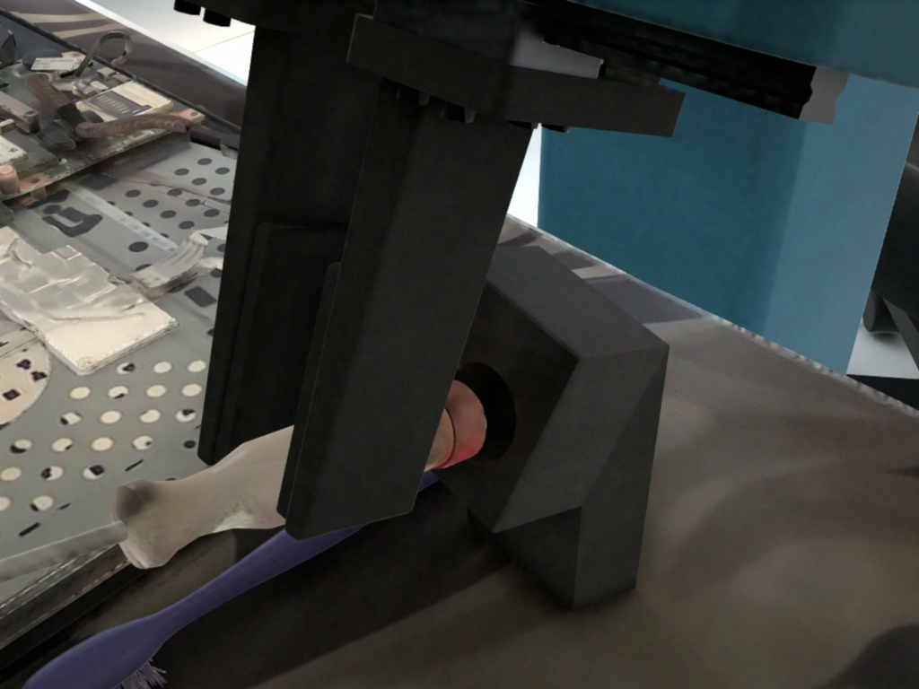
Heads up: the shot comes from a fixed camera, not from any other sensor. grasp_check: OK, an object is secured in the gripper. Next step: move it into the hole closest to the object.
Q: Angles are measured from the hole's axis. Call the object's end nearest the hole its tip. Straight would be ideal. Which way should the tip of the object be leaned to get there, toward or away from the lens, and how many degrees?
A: Away from the lens, 5°
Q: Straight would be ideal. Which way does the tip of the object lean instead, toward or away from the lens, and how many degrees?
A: Toward the lens, 5°
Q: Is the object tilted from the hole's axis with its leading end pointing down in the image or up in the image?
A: up
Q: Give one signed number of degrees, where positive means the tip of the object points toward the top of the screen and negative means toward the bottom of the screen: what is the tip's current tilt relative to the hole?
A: 6
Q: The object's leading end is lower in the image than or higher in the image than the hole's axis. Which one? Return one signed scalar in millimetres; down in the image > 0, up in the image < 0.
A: +0.2
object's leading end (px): (462, 417)
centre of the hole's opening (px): (475, 413)
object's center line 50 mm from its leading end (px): (232, 493)
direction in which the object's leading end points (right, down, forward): [0.71, -0.19, 0.68]
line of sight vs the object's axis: 48 degrees
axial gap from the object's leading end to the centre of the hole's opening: 3.8 mm
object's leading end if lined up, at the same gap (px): (461, 416)
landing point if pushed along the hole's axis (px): (476, 414)
